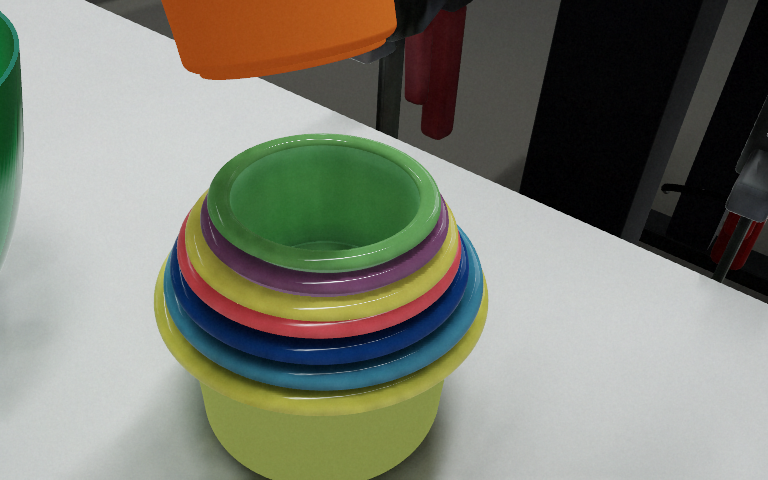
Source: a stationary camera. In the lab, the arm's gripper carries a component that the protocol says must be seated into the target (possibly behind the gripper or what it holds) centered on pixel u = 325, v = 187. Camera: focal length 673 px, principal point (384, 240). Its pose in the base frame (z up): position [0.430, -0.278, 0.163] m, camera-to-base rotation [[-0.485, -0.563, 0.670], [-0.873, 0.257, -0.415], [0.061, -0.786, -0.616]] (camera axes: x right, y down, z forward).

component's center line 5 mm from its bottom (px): (288, 30)

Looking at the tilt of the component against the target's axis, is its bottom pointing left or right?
right

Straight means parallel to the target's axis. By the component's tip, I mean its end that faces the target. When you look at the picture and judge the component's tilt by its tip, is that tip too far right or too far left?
The tip is too far right.

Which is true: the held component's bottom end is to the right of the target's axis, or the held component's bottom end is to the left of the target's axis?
left

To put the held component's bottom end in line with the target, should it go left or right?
right

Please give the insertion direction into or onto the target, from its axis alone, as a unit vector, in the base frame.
[0.00, 0.00, -1.00]
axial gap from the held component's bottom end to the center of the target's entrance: 35 mm

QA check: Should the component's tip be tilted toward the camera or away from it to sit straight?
The tip should be tilted 16° away from the camera.

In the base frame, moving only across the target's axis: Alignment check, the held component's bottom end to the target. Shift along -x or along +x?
+x

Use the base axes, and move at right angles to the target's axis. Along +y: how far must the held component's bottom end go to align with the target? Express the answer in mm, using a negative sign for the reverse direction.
-9
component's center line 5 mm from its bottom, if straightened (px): (293, 32)

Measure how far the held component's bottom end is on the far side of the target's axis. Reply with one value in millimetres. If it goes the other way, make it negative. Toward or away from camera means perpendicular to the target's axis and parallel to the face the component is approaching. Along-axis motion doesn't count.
-6

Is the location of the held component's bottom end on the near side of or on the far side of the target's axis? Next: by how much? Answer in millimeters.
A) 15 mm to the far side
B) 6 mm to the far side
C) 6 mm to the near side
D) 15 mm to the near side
C

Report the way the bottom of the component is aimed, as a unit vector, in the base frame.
[-0.32, -0.08, -0.94]
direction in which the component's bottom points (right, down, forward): [0.16, 0.90, 0.40]
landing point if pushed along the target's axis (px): (296, 203)
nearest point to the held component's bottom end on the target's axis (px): (327, 45)
